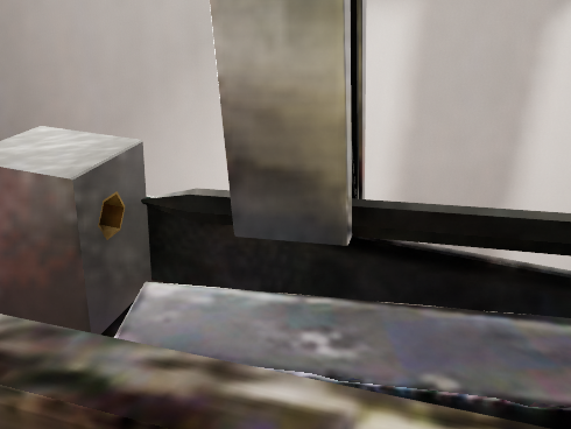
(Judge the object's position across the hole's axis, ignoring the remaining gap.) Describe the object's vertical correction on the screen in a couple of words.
Move it down
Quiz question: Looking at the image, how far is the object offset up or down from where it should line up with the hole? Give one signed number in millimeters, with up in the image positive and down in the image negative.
+4.8 mm
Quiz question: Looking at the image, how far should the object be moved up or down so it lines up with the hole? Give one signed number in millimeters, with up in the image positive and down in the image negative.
-4.8 mm
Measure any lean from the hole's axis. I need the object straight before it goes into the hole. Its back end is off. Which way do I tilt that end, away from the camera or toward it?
Away from the camera.
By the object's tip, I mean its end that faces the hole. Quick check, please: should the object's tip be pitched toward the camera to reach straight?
Yes
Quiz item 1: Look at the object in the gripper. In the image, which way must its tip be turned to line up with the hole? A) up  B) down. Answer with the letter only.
A
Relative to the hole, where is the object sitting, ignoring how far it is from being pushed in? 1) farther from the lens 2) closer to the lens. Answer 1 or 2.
1
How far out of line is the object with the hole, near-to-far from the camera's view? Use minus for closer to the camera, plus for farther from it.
+1.7 mm
